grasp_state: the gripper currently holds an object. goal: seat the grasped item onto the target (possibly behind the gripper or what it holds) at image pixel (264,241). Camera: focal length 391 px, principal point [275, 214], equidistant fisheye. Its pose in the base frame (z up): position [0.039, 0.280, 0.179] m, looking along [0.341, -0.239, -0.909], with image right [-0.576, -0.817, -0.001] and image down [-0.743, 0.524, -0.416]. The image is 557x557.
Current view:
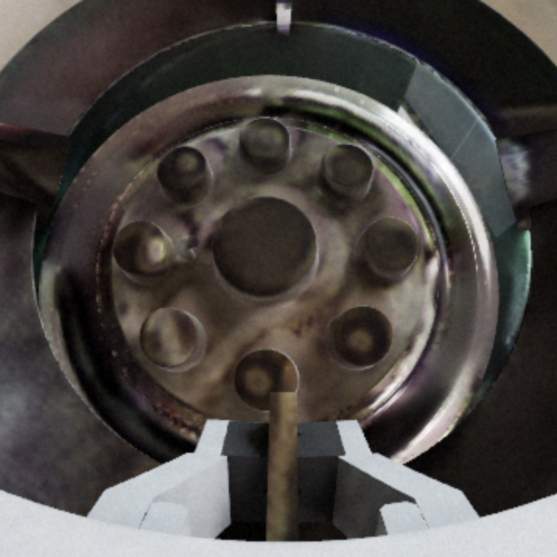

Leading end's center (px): [282, 225]
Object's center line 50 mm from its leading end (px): [284, 149]
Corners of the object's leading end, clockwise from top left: [19, 221], [283, 25], [544, 225], [279, 542]
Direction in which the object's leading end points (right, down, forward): [0.01, 0.41, 0.91]
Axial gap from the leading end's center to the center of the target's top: 10 mm
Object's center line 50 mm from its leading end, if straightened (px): [285, 147]
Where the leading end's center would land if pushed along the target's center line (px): [282, 235]
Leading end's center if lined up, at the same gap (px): [263, 231]
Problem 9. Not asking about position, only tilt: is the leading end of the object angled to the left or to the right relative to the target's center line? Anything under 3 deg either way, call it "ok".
ok
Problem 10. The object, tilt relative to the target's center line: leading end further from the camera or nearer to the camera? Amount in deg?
0 deg
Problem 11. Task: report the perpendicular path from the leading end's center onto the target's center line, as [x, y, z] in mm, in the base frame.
[2.1, 7.2, 0.0]
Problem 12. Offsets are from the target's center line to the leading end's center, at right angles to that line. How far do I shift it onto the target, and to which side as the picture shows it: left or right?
7 mm to the left
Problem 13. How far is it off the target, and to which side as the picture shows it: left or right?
7 mm to the right
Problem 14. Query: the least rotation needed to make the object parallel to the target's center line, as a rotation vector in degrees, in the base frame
[1, 0, 0]
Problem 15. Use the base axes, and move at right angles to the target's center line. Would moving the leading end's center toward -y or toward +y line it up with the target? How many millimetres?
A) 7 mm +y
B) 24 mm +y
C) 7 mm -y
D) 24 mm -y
A
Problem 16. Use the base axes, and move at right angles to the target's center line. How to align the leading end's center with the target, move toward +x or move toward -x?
+x
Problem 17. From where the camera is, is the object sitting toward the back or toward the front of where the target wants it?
back
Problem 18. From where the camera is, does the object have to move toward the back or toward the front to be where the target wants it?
front
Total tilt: 1 deg
